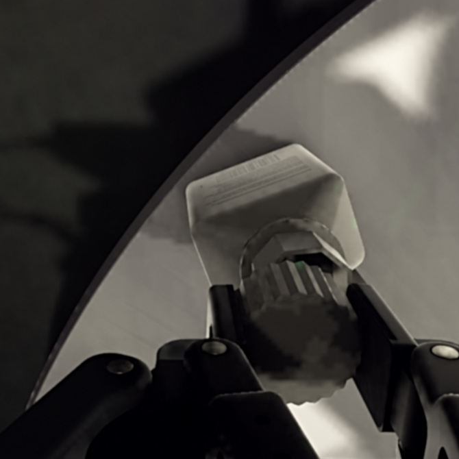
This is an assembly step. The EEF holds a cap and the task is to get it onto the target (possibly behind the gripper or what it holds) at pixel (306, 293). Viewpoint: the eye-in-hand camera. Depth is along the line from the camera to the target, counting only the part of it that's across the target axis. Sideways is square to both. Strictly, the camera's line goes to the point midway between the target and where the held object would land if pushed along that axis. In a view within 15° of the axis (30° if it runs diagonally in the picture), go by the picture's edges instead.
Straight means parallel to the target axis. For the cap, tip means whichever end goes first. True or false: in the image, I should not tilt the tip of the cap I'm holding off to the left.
False
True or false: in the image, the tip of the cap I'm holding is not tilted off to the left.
True
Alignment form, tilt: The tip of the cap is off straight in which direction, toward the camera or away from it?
The tip is off straight by 4° toward the camera.
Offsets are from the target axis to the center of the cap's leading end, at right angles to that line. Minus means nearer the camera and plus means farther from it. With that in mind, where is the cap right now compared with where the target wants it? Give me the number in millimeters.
+1.1 mm
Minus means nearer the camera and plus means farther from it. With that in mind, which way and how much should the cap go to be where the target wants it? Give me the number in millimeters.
-1.1 mm
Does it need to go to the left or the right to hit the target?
right
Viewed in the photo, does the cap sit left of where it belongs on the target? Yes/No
Yes
